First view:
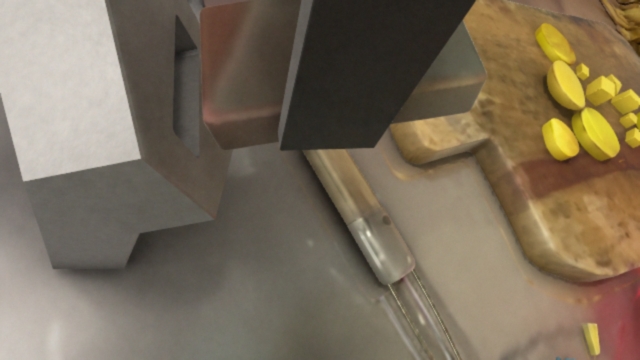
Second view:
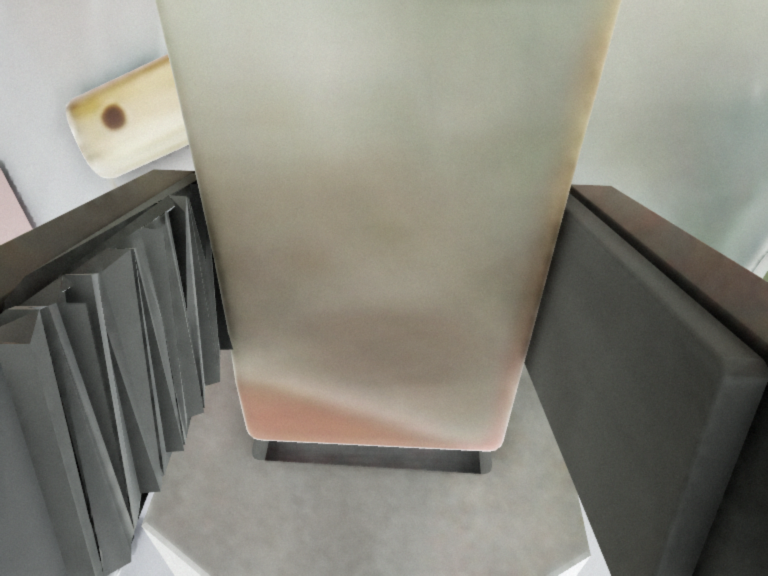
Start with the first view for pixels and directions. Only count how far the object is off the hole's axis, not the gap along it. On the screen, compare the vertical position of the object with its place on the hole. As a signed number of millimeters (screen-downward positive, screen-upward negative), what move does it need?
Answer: +0.8 mm
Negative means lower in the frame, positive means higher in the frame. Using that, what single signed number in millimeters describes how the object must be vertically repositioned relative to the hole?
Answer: -0.8 mm
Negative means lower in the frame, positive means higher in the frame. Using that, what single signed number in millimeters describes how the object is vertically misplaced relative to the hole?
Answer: +0.8 mm
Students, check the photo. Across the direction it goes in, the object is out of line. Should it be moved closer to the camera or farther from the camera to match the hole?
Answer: Farther
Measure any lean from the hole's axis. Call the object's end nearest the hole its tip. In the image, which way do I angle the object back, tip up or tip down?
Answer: Tip down
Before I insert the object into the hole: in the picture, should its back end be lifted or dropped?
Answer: Lifted
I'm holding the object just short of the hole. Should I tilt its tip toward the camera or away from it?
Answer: Away from the camera.
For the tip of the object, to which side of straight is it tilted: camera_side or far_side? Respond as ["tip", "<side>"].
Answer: ["tip", "camera_side"]
